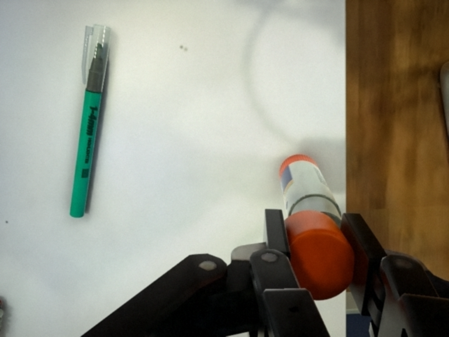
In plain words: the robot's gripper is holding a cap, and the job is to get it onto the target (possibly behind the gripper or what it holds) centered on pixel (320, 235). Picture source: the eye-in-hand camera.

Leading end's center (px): [308, 241]
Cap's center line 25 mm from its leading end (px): [318, 266]
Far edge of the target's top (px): [327, 257]
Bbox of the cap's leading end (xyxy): [275, 210, 341, 272]
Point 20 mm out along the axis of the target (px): [327, 256]
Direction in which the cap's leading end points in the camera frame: [0.06, -0.17, 0.98]
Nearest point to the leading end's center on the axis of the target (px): [327, 255]
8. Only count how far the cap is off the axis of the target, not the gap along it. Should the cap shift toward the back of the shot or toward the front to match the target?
Toward the back
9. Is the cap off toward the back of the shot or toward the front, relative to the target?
Toward the front
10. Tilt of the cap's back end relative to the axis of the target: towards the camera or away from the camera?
Towards
